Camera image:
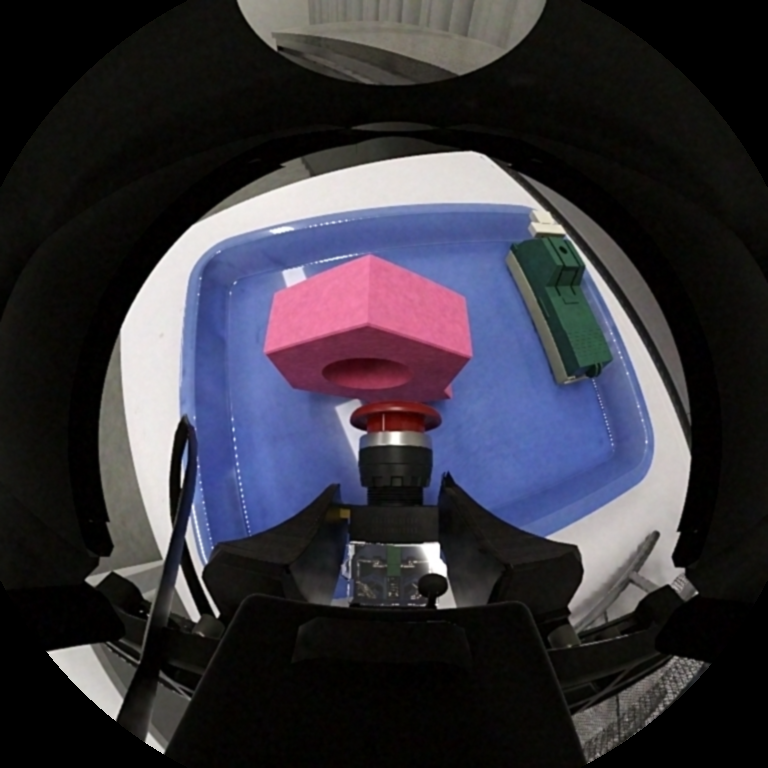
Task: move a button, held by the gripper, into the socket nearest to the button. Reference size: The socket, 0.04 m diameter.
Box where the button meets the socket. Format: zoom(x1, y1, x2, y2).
zoom(220, 280, 580, 640)
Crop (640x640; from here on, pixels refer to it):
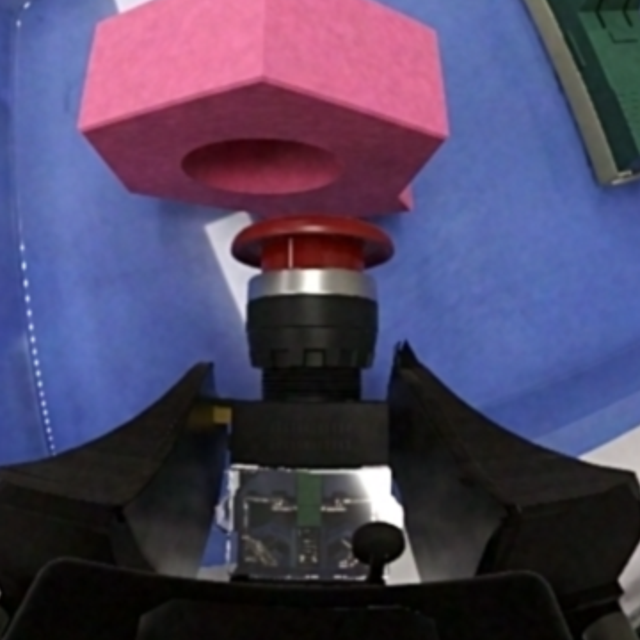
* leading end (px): (312, 230)
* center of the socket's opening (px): (262, 169)
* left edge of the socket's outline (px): (182, 169)
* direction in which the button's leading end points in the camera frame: [0.02, -0.92, 0.39]
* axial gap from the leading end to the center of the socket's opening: 16 mm
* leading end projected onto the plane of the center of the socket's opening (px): (312, 166)
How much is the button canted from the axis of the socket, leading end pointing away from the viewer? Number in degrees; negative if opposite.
5
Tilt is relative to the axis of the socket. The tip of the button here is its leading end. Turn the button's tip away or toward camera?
toward
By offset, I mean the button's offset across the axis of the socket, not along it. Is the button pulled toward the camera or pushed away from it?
pulled
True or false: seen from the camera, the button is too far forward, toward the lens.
True
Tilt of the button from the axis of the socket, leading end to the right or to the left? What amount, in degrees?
right, 1°
